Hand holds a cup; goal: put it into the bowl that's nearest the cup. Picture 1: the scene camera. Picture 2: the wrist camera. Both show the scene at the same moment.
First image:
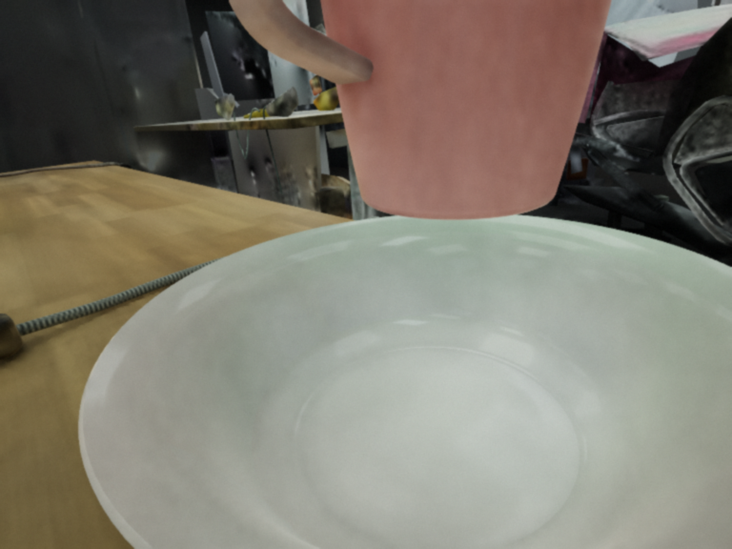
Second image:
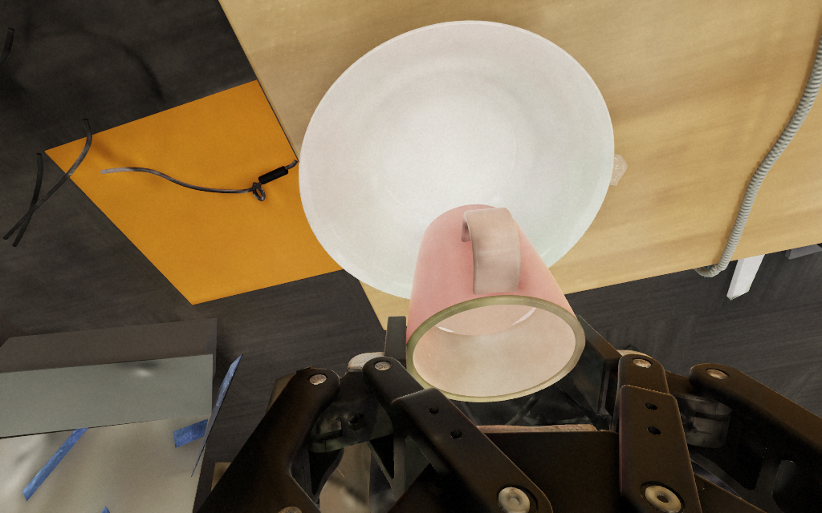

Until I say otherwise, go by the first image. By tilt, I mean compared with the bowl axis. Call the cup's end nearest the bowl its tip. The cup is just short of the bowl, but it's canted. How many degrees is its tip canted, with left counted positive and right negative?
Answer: +2°
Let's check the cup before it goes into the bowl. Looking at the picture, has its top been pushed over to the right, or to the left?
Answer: Right
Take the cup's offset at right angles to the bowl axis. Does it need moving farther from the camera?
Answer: No.
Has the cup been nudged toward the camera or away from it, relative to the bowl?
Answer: Away from it
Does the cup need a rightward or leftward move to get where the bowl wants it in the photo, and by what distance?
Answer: Leftward, 7 mm
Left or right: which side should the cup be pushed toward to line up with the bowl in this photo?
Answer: left
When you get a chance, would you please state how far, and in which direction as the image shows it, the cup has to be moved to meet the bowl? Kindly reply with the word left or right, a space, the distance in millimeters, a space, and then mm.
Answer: left 7 mm
